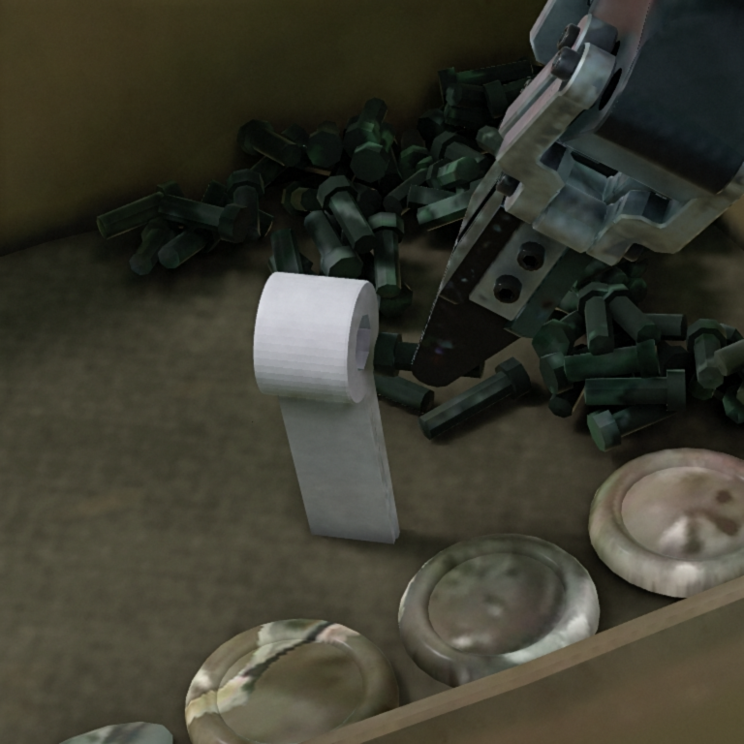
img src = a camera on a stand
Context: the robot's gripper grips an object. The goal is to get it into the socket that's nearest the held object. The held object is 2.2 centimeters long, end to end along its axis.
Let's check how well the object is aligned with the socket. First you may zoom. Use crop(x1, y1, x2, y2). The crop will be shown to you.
crop(310, 260, 540, 490)
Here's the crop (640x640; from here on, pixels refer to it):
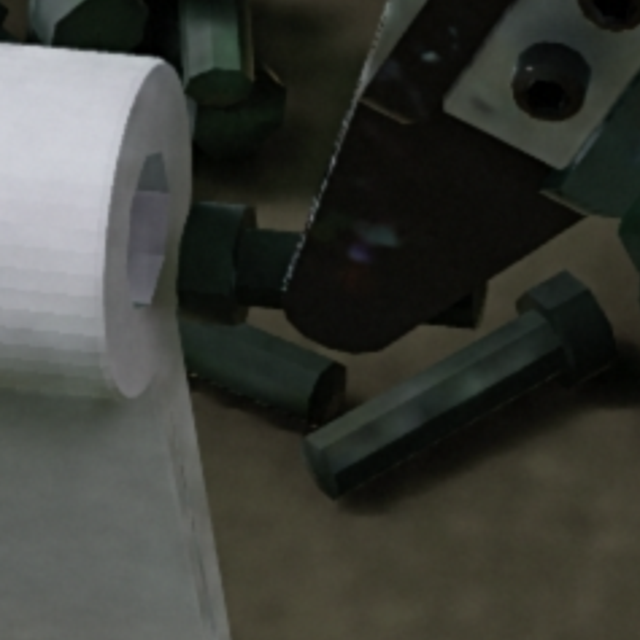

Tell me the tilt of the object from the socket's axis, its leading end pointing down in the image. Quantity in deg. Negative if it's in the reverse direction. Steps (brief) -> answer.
Leading end at (191, 261)
20 mm back along its center line: (460, 288)
If it were straight, that would be at (459, 288)
The difference has a component of 0.2 px up in the image
At about 13.83 px/mm, that's 0.2 / 13.83 = 0.0 mm
Its tail end leans asin(0.0 / 20) = 0° that way
Final answer: 0

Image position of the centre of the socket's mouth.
(148, 230)

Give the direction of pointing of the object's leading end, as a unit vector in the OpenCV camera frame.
[-0.97, -0.10, 0.22]

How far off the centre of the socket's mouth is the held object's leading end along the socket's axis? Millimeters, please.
3.0 mm

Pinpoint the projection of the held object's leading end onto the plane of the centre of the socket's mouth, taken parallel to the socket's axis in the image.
(151, 256)
